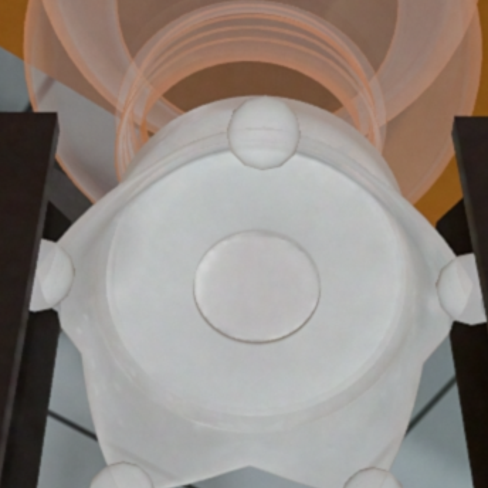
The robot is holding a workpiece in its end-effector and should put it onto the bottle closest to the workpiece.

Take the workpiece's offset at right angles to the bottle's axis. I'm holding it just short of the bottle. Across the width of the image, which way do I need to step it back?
To the left.
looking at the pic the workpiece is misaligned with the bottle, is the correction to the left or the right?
to the left
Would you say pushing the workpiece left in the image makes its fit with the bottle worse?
No
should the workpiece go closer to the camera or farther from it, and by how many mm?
closer to the camera, 1.9 mm
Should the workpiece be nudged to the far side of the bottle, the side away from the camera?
No
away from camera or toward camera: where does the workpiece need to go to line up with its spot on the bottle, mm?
toward camera, 1.9 mm
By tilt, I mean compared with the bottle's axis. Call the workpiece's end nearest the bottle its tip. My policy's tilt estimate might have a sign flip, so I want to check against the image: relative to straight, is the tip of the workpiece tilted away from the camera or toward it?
The tip is tilted away from the camera.
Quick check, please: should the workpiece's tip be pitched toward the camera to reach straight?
Yes
